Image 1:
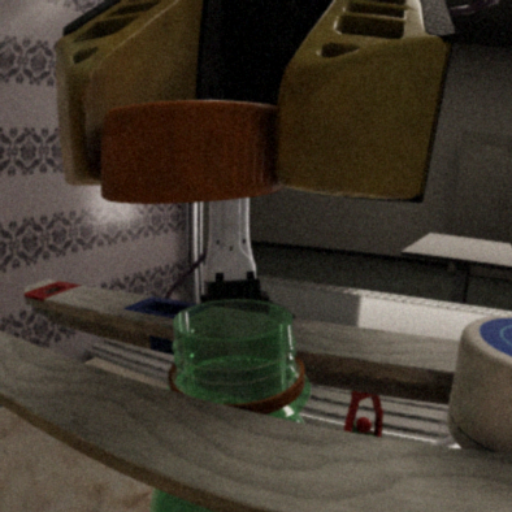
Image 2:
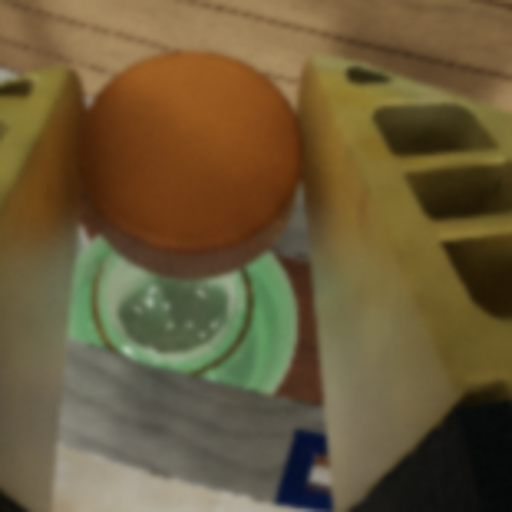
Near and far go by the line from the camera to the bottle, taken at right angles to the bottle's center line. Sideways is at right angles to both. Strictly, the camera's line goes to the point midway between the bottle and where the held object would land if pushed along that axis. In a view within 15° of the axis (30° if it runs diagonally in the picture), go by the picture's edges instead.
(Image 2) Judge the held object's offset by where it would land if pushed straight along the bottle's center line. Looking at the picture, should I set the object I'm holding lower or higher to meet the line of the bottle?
lower
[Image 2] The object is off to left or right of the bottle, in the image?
Right
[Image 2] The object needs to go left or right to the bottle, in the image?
Left
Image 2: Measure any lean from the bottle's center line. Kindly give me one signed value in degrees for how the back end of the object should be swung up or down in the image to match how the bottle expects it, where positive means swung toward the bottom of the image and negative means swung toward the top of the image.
+7°
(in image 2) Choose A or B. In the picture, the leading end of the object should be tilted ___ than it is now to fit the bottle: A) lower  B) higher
B
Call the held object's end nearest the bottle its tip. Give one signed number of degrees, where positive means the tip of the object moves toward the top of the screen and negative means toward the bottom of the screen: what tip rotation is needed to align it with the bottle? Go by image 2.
7
